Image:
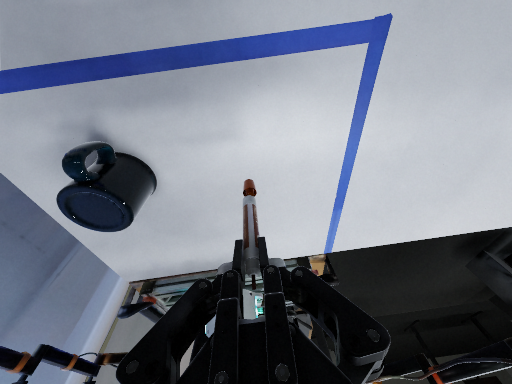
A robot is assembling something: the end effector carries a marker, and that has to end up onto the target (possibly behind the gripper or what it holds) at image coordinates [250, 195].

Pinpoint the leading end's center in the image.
(249, 200)

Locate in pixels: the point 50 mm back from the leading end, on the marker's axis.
(250, 228)

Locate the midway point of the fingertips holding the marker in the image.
(251, 246)

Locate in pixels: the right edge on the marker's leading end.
(256, 200)

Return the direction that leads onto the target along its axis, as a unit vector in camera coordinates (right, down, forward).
[-0.09, -0.61, 0.79]

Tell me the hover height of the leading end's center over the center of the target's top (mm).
3 mm

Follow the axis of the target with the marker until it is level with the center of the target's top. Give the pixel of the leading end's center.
(249, 199)

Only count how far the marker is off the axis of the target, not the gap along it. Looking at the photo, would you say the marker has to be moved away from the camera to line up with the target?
No

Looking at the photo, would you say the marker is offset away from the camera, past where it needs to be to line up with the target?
Yes

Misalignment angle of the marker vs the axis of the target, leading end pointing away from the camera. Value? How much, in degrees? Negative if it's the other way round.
4.1
